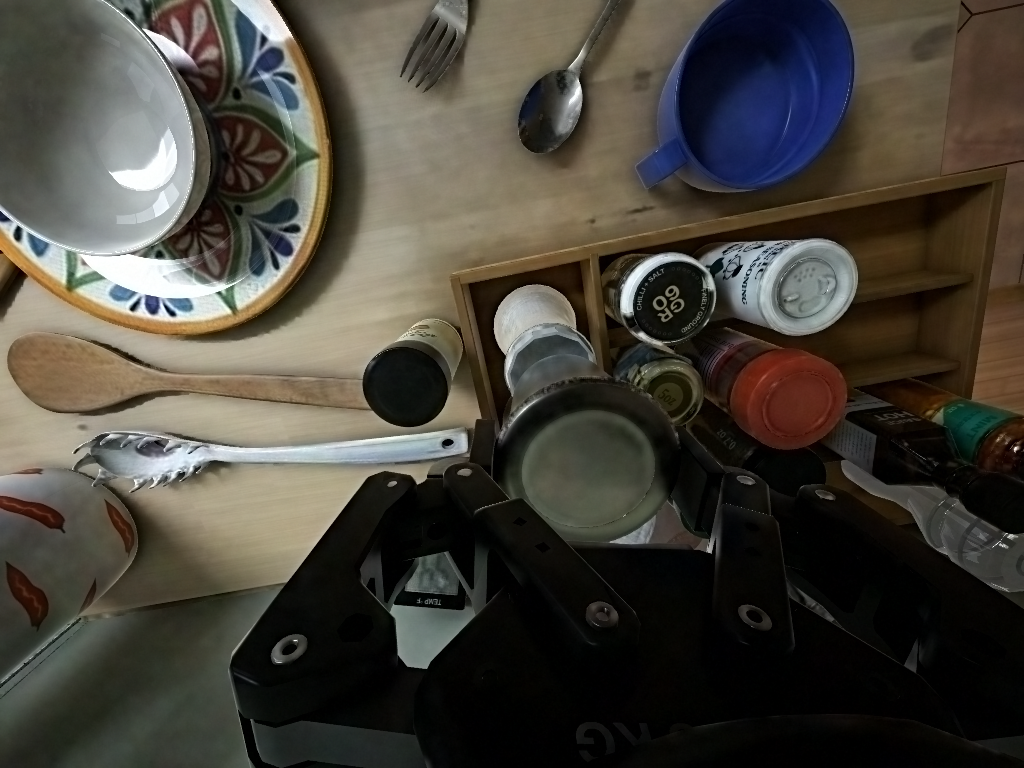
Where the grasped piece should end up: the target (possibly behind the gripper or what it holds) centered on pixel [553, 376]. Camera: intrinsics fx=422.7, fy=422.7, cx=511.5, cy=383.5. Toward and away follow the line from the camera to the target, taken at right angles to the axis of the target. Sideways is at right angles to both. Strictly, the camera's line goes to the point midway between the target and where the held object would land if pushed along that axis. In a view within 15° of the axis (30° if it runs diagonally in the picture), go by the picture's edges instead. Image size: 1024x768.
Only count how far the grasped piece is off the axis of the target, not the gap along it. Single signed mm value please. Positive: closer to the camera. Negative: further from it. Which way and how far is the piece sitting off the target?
-11.9

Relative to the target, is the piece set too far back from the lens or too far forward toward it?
Too far back from the lens, 11.9 mm.
